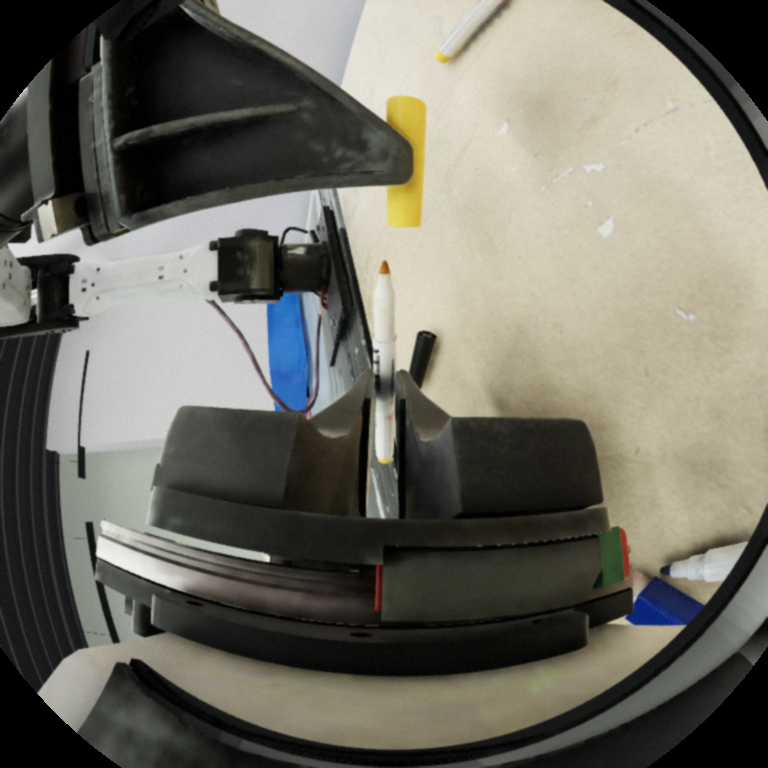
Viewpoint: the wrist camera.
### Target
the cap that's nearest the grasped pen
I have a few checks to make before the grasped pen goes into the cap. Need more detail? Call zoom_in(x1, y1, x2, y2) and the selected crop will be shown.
zoom_in(310, 210, 480, 380)
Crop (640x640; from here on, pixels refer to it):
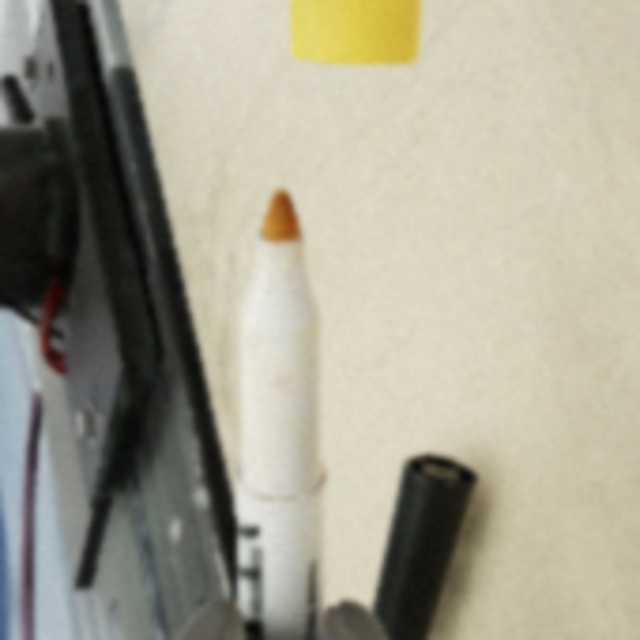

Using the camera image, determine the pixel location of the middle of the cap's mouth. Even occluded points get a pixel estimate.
(355, 57)

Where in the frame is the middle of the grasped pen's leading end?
(281, 190)

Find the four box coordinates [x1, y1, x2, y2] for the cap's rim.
[300, 50, 411, 64]

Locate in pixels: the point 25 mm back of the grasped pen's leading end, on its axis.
(281, 407)

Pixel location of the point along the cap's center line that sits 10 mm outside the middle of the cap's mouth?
(352, 169)

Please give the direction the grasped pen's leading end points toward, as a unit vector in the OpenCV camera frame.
[0.00, -0.67, -0.74]

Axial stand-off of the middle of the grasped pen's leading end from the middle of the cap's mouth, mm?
13.3 mm

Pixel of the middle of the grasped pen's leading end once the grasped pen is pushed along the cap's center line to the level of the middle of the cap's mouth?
(281, 48)

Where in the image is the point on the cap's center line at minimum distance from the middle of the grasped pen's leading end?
(352, 205)

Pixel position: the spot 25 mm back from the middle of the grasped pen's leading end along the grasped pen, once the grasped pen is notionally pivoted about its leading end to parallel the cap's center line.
(281, 433)

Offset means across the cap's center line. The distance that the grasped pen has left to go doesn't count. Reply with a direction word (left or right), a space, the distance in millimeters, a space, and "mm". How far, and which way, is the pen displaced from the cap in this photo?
left 6.3 mm

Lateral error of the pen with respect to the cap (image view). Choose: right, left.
Left

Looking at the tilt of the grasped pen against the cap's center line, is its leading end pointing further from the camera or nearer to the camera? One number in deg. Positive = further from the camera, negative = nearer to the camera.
-11.9

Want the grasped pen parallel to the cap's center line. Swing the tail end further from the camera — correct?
No

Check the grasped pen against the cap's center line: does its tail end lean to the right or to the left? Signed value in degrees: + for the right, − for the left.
-0.3

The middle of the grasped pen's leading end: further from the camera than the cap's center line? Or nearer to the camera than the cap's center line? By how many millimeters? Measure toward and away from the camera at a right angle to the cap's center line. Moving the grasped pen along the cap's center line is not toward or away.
Can't tell exactly from this view: somewhere between 3.0 mm further and 14.0 mm further. I'd look again from closer, or from another side.
